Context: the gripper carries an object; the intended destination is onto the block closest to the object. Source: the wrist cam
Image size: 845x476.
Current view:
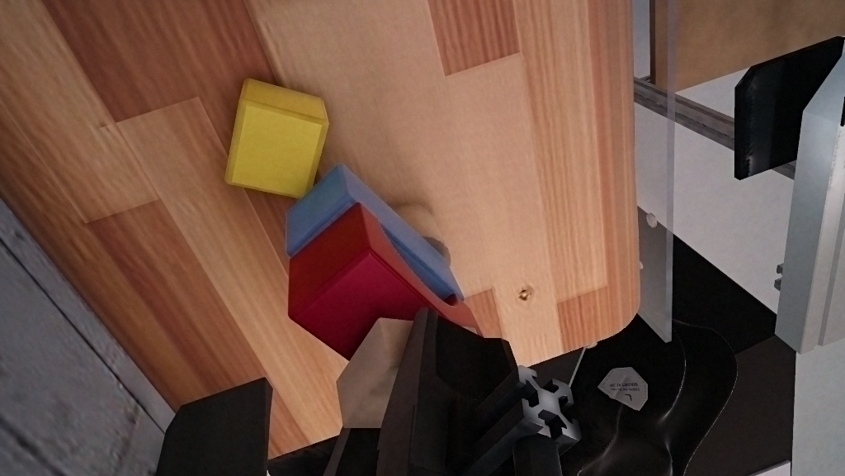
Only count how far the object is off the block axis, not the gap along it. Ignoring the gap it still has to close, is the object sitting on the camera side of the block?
Yes
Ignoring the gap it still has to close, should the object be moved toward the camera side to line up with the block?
No
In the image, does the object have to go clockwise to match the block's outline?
Yes.
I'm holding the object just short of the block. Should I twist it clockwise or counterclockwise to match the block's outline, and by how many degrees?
Clockwise, 27 degrees.
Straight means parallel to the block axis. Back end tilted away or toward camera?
away
